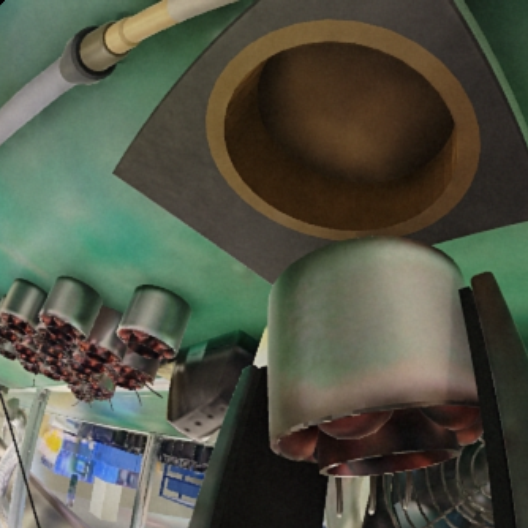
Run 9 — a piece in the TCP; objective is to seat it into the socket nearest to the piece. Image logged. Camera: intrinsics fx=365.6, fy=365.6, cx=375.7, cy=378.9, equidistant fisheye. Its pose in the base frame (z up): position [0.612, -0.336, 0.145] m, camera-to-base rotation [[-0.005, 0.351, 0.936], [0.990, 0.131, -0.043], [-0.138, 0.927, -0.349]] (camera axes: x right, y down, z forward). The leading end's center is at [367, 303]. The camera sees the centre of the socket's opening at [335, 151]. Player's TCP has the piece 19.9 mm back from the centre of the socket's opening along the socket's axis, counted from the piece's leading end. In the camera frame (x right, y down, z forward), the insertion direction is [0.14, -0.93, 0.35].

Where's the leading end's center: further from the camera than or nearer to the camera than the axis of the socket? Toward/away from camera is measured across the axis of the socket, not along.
Further
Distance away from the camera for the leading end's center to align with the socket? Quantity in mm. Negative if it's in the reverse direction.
-24.7
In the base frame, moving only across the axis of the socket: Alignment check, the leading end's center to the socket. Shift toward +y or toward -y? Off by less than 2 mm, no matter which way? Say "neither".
-y
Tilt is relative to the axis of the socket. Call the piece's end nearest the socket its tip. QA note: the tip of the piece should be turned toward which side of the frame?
Right
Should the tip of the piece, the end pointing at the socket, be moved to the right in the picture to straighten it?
Yes
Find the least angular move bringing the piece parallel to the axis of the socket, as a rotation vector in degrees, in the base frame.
[15, 1, 0]
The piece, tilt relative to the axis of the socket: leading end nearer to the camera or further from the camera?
Further
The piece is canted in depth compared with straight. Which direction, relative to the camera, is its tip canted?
Away from the camera
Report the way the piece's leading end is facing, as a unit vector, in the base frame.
[0.02, -0.26, -0.96]
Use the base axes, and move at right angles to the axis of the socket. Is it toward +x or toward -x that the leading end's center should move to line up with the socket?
-x
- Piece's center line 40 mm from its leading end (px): [392, 480]
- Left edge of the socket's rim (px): [223, 135]
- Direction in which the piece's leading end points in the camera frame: [-0.13, -0.92, 0.37]
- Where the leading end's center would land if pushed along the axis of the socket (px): [379, 240]
